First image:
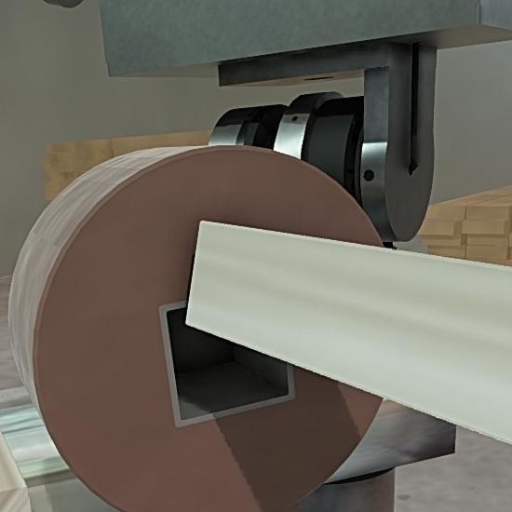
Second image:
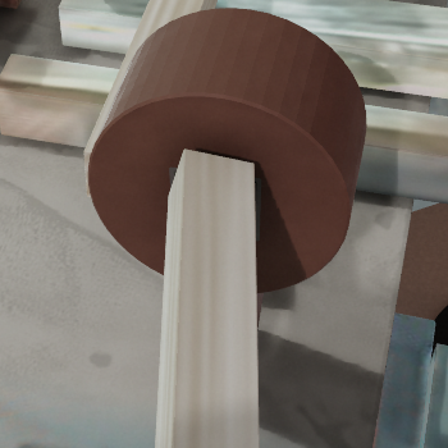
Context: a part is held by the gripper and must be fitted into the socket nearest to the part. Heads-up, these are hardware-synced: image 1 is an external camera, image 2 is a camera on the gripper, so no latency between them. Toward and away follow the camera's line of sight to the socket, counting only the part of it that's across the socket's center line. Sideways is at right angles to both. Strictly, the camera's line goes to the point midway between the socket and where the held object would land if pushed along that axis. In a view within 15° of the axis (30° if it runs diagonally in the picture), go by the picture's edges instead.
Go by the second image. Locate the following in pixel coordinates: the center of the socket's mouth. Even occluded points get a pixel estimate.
(215, 205)
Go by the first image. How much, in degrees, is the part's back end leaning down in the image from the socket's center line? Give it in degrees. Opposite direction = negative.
-5
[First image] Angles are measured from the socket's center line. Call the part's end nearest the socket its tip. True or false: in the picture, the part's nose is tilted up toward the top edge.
False
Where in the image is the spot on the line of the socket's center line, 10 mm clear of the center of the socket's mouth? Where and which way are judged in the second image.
(207, 231)
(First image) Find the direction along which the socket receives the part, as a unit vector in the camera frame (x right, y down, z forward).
[-0.32, -0.33, 0.89]
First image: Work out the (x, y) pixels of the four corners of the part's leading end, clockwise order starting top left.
(199, 220), (288, 233), (271, 330), (184, 324)
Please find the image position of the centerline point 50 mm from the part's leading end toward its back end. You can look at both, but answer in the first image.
(479, 338)
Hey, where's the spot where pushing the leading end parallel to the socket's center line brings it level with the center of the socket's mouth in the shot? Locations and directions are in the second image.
(216, 162)
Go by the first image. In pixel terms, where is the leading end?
(237, 278)
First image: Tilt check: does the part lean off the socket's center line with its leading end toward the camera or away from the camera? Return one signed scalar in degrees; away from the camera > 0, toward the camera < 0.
-11
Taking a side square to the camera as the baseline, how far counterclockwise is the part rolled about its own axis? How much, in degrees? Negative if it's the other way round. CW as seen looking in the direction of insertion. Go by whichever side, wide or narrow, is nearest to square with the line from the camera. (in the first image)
6
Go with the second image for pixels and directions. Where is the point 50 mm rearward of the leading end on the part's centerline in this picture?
(207, 339)
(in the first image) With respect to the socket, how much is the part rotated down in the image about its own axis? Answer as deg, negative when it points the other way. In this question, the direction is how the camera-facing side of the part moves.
-17
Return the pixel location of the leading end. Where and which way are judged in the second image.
(210, 179)
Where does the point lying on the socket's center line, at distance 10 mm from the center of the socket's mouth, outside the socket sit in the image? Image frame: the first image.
(252, 368)
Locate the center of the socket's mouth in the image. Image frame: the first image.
(230, 354)
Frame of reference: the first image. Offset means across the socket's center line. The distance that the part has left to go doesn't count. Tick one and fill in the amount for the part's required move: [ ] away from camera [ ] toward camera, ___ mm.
Away from camera, 8.2 mm
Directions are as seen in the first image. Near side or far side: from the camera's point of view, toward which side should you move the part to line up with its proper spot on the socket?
Far side
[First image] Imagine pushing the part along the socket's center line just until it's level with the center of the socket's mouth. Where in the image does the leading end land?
(223, 273)
